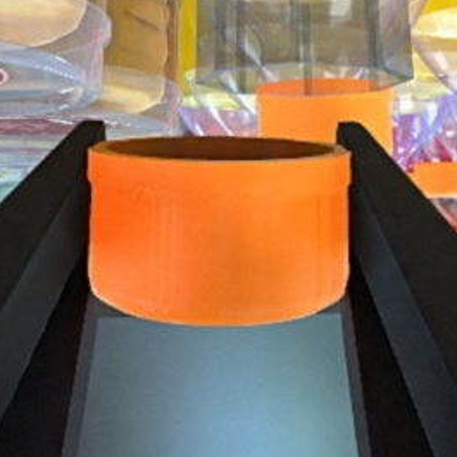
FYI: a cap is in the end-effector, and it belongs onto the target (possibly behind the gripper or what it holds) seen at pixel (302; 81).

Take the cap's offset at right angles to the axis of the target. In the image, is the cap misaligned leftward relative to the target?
Yes
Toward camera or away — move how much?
2.6 mm toward the camera.
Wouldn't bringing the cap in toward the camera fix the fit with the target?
Yes
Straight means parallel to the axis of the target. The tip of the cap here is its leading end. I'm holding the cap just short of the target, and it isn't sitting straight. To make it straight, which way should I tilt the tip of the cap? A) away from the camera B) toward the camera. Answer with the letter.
A
